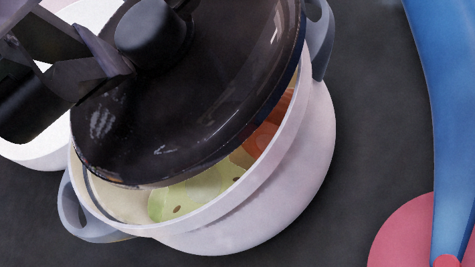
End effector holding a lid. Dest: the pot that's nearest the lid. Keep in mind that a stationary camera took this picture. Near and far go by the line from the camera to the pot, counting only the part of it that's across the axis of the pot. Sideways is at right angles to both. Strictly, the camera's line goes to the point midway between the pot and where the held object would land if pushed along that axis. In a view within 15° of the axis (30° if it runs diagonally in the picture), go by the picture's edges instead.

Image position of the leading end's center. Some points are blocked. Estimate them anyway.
[183, 66]

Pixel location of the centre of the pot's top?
[174, 96]

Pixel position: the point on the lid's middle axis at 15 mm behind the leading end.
[161, 45]

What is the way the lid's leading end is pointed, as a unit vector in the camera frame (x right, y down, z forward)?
[0.50, 0.47, 0.73]

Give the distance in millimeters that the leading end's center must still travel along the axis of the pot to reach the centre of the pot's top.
4 mm

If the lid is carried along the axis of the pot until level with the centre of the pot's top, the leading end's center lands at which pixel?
[188, 71]

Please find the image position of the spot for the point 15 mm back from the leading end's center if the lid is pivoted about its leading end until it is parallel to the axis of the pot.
[162, 45]

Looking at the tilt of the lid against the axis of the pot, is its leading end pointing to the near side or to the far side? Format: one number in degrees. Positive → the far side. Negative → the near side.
-2

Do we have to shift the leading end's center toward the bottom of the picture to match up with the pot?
yes

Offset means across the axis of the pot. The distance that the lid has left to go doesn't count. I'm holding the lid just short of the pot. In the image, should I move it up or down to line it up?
down
